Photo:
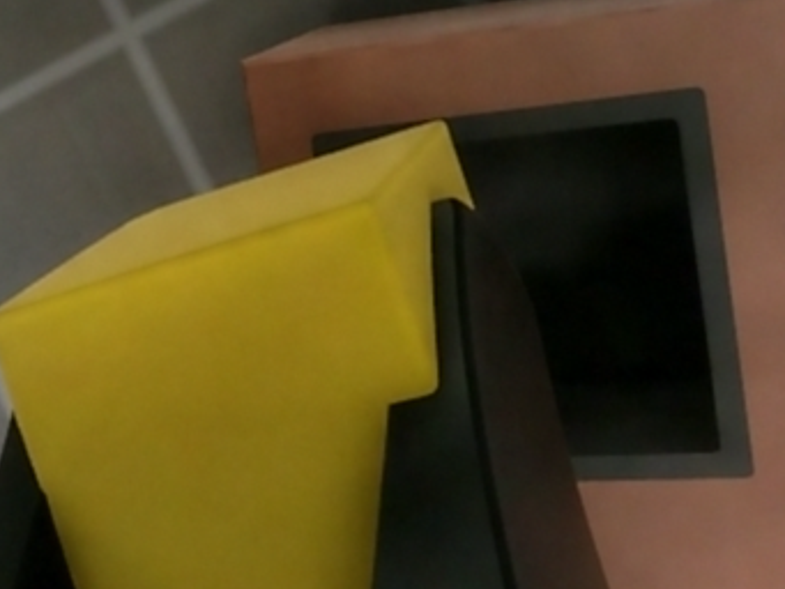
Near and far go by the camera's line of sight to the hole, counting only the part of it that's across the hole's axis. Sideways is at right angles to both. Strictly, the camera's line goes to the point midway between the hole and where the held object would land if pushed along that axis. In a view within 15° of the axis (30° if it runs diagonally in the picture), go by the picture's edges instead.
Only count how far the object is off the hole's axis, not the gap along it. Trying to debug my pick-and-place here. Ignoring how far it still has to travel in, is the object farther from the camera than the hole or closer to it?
Farther
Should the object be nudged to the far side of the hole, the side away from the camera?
No
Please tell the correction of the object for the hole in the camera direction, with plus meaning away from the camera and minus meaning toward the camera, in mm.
-7.8 mm
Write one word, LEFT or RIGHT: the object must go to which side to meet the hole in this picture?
RIGHT
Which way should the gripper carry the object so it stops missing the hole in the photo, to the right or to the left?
It should carry it to the right.
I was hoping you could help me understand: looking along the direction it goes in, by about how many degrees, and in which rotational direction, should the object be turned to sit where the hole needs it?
11° clockwise
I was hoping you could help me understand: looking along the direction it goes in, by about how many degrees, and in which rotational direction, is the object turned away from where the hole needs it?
11° counterclockwise
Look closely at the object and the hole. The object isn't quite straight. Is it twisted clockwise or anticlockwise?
anticlockwise
